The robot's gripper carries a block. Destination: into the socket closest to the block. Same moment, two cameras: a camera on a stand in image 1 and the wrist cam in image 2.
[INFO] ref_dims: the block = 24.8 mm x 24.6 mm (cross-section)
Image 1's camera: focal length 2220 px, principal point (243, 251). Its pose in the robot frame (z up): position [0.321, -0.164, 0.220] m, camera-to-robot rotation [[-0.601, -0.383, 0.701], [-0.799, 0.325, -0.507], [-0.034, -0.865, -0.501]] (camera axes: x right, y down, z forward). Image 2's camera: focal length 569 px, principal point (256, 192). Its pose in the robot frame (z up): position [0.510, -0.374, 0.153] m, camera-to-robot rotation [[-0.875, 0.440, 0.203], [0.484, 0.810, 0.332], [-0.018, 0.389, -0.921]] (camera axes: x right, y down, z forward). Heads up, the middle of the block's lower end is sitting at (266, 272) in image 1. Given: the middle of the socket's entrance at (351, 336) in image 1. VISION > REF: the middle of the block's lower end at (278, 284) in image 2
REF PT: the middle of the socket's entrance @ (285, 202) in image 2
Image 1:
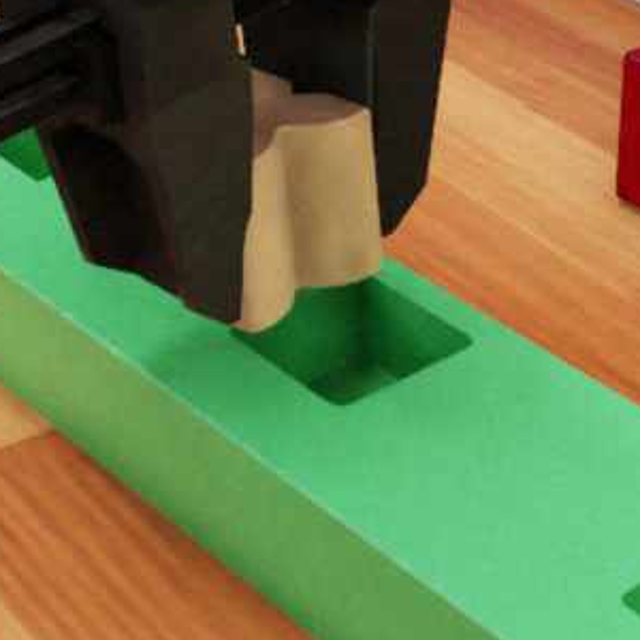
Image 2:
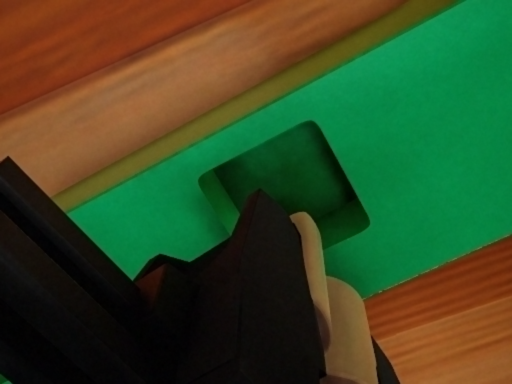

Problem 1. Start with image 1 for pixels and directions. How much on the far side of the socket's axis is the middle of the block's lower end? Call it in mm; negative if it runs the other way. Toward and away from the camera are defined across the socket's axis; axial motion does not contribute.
-0.5
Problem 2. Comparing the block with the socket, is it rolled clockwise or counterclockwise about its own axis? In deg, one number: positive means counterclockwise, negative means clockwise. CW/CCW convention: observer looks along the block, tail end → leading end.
1
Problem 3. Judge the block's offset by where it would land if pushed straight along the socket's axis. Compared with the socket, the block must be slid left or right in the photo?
Right
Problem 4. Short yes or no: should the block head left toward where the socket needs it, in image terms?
No
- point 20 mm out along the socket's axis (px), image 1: (350, 214)
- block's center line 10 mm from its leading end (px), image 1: (259, 209)
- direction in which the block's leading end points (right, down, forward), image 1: [0.11, 0.87, 0.49]
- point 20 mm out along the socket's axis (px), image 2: (288, 252)
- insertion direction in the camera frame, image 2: [0.02, -0.39, 0.92]
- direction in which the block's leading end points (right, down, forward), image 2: [0.04, -0.45, 0.89]
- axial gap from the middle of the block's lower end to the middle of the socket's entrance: 11.3 mm
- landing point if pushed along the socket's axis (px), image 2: (277, 254)
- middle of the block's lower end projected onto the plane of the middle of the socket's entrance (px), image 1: (269, 340)
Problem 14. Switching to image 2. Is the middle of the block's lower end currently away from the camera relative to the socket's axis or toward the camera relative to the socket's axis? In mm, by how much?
11.5 mm away
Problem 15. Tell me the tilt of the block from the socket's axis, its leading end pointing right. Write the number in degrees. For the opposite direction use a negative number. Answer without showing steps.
1
